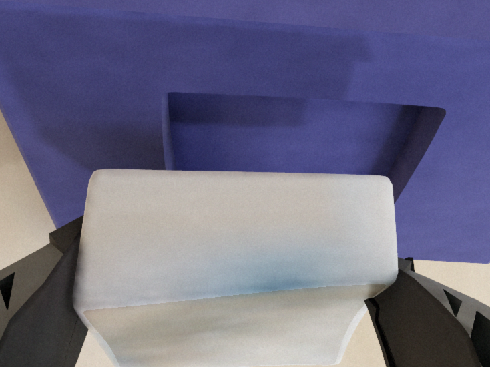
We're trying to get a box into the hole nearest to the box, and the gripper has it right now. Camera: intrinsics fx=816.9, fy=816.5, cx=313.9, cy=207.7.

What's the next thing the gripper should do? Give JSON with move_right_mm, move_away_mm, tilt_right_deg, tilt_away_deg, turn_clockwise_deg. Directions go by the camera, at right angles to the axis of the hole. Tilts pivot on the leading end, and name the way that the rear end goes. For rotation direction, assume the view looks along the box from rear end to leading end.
{"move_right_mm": 9.7, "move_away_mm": 8.2, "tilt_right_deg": -1, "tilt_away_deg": 1, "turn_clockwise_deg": 1}
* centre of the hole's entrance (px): [289, 175]
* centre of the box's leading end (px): [240, 237]
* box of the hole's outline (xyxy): [155, 86, 448, 237]
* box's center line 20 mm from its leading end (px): [237, 334]
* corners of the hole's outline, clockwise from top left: [155, 86], [448, 107], [382, 237], [172, 225]
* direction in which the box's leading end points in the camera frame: [0.00, -0.91, 0.41]
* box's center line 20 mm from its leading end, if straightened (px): [234, 335]
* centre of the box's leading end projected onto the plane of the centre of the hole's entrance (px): [245, 156]
